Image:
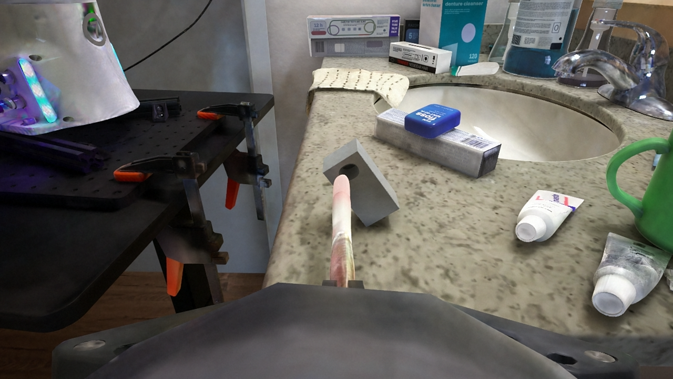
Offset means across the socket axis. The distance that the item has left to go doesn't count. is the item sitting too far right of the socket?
no

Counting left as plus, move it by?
-5.7 mm

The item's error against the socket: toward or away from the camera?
Away

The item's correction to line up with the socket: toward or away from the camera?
Toward
